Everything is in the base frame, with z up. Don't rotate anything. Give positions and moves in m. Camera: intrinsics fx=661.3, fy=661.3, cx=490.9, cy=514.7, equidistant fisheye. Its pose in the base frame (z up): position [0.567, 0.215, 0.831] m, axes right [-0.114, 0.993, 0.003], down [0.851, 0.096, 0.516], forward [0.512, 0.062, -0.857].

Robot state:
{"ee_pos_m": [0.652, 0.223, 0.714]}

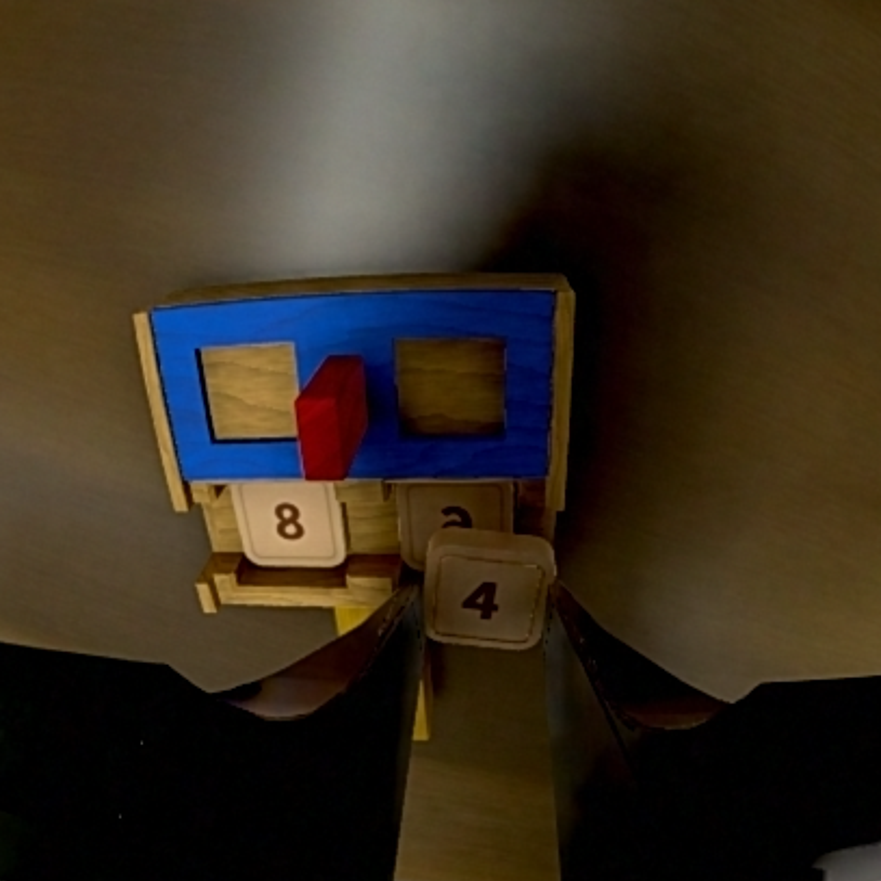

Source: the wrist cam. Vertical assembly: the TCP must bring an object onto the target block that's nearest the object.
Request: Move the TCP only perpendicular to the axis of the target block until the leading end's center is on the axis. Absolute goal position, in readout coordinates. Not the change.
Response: [0.646, 0.215, 0.714]
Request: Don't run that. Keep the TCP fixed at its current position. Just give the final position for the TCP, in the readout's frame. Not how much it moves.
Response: [0.652, 0.223, 0.714]
